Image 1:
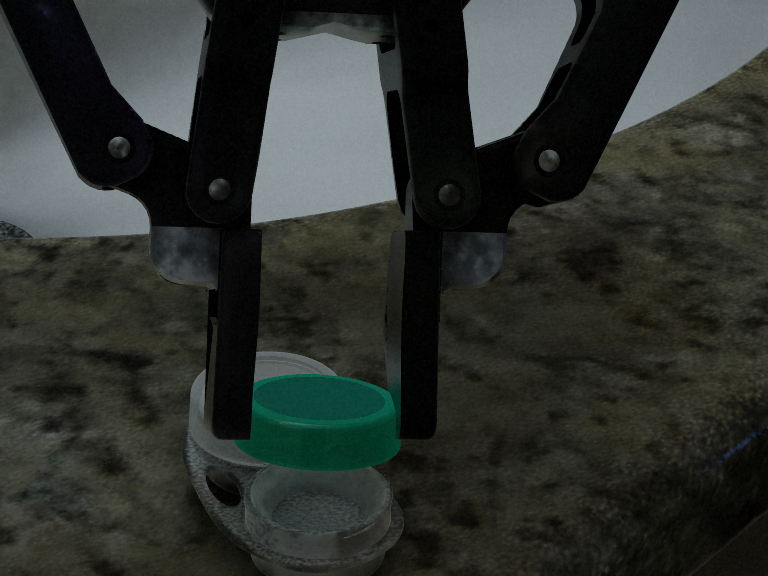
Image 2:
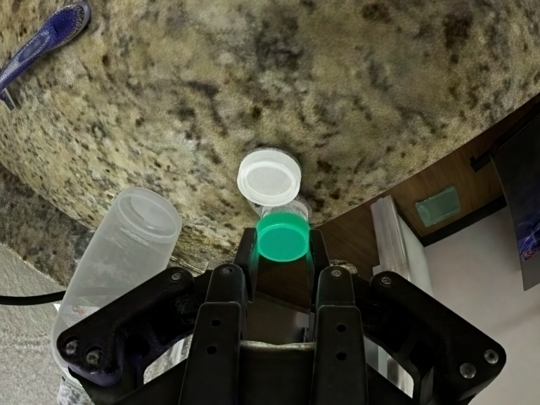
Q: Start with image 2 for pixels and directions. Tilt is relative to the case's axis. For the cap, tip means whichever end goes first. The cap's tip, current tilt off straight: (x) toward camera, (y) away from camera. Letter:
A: y

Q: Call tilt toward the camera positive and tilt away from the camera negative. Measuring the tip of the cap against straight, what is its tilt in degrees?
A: -12°

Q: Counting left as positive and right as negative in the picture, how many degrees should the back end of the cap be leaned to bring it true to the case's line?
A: 3°

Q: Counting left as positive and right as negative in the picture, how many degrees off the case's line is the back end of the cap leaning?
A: -3°

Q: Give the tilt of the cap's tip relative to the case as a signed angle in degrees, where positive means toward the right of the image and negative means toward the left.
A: -3°

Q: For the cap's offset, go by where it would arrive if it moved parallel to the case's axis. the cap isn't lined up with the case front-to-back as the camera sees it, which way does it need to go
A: back, away from the camera
